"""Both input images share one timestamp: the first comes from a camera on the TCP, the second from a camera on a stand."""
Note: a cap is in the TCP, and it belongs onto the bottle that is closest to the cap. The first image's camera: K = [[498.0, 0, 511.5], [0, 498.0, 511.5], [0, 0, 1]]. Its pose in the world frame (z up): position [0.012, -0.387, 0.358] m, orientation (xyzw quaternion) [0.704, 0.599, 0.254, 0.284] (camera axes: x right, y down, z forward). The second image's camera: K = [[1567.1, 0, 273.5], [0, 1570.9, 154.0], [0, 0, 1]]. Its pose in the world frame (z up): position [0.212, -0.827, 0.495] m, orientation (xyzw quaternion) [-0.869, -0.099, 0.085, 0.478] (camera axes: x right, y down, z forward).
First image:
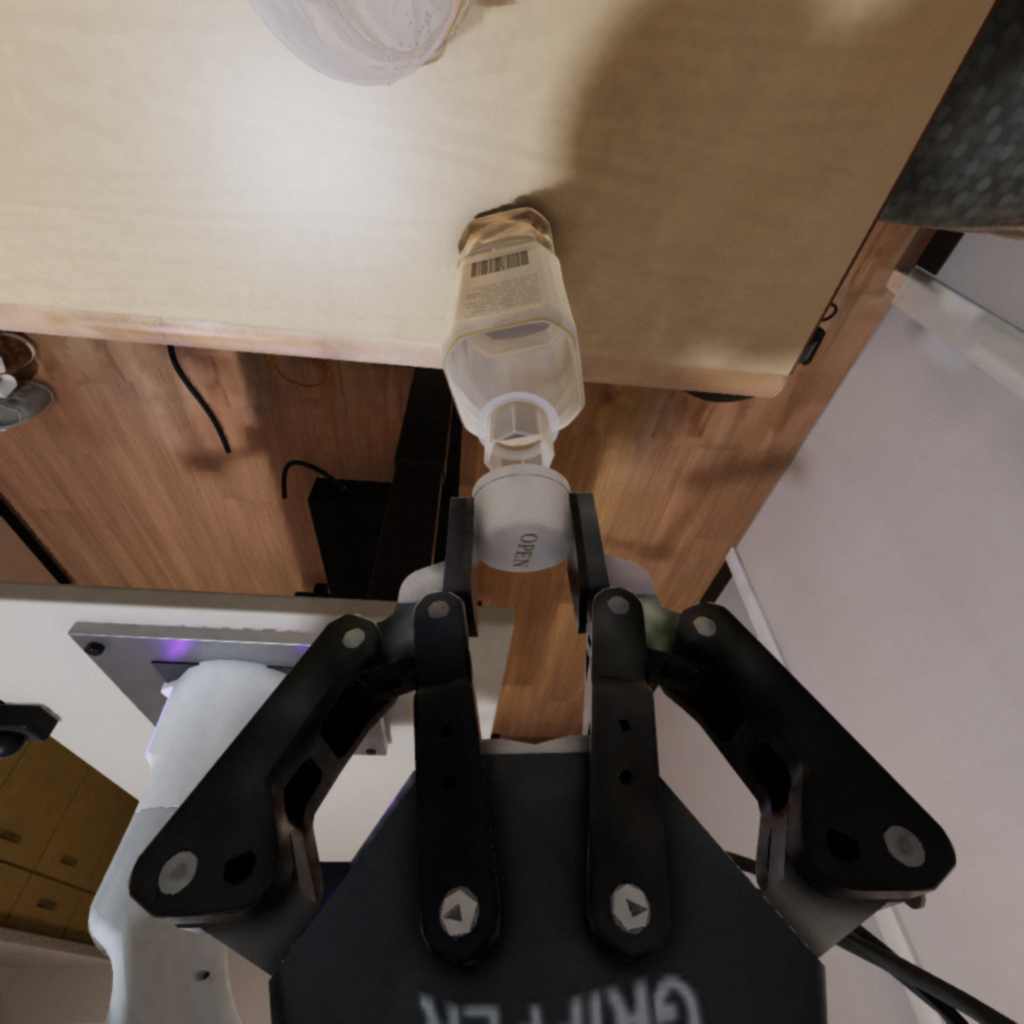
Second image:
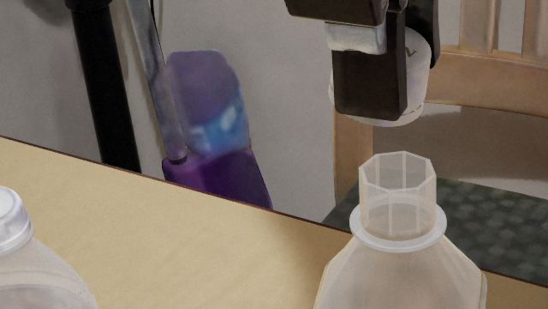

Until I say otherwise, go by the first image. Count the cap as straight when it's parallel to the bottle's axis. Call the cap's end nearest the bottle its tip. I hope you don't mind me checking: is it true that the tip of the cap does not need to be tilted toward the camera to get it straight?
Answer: Yes
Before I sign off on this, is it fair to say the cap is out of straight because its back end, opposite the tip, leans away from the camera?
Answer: Yes
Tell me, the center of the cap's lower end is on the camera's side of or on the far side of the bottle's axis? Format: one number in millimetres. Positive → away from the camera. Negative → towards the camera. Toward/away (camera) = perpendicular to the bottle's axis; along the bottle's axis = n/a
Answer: -7.0
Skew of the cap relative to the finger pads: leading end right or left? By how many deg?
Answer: 0 degrees
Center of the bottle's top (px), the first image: (519, 459)
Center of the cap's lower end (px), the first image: (521, 493)
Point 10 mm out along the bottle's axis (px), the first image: (519, 476)
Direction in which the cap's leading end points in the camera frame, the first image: [-0.03, -0.83, 0.56]
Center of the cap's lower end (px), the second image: (375, 98)
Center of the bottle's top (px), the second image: (397, 171)
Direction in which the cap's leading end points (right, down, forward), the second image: [-0.13, 0.81, 0.58]
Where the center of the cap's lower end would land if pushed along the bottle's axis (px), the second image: (376, 168)
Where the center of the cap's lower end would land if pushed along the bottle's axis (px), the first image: (518, 443)
